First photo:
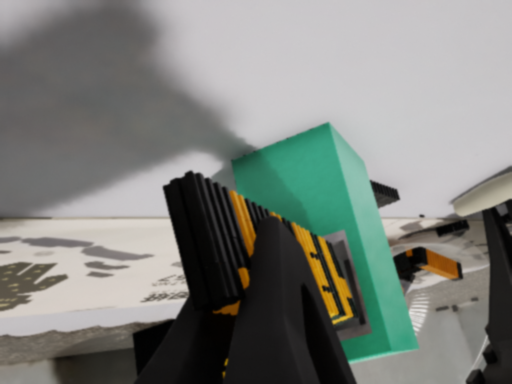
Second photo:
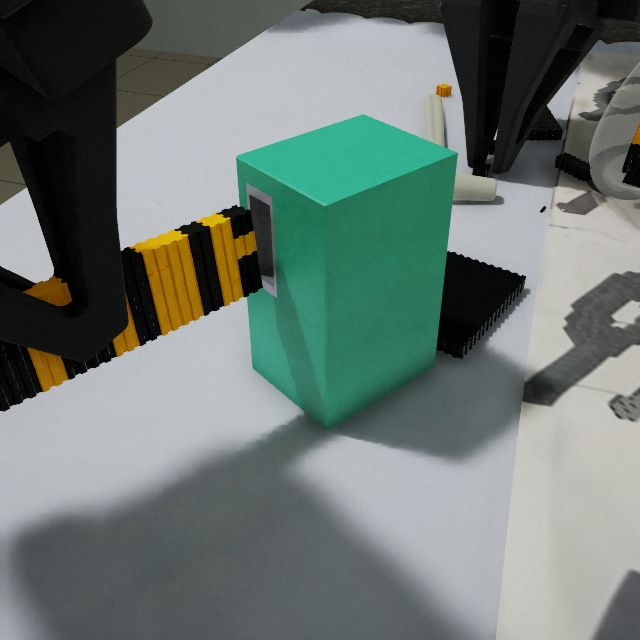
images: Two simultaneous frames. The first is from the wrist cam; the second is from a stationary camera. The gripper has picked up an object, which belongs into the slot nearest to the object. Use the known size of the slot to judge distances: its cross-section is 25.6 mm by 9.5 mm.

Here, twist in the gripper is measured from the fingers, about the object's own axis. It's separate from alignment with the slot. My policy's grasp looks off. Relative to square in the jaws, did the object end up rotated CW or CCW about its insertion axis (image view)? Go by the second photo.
CCW
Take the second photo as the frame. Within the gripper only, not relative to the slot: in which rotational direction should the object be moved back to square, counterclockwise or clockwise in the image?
Clockwise
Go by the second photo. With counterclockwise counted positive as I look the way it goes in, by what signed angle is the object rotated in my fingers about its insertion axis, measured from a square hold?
7.4°
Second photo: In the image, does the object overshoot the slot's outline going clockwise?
No.
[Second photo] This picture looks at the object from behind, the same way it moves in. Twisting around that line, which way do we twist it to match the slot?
Clockwise.
